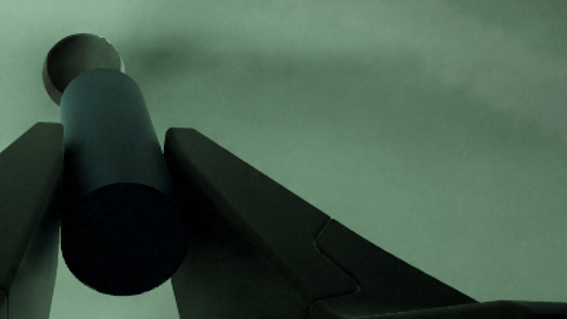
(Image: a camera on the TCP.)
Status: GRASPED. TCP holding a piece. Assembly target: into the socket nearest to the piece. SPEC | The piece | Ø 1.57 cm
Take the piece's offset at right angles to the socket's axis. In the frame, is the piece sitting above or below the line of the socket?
Below
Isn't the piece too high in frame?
No
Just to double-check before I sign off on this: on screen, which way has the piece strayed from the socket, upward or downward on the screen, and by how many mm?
Downward, 3.5 mm
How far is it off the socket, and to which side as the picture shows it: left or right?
3.6 mm to the right
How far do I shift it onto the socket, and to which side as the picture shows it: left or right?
3.6 mm to the left
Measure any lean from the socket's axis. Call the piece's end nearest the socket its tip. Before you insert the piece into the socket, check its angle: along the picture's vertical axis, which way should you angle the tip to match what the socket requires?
Down
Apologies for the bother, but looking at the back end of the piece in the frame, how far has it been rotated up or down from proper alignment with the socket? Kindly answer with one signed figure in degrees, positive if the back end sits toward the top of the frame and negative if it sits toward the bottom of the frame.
-8°
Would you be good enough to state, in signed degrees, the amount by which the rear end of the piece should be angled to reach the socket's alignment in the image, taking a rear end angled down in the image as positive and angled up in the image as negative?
-8°
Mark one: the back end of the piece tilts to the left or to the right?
right
